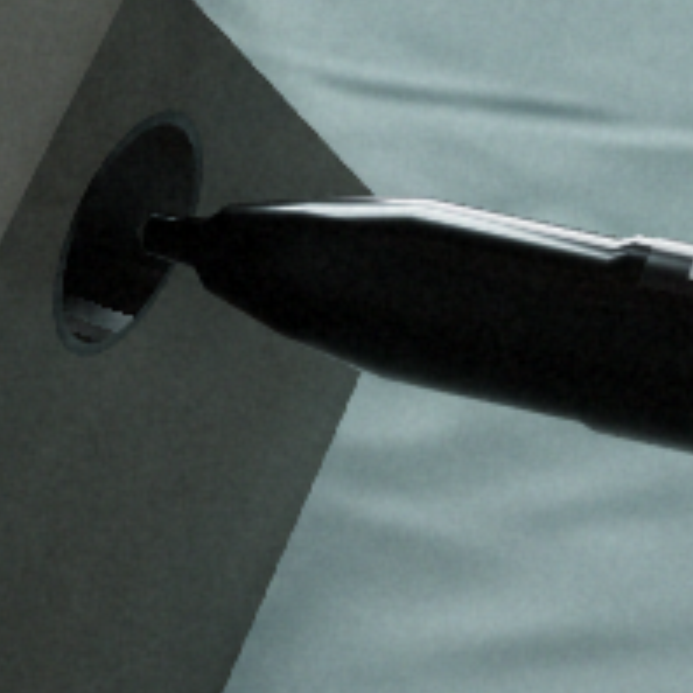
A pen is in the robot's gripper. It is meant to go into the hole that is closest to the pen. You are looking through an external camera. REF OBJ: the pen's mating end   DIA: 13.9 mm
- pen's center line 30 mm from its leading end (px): (515, 311)
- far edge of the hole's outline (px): (177, 248)
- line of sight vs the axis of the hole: 65°
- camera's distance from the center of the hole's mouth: 15.8 cm
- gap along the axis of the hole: 0.3 mm
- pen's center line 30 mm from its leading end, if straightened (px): (498, 357)
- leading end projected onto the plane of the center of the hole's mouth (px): (132, 228)
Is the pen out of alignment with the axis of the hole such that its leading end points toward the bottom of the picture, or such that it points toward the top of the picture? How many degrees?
down, 7°
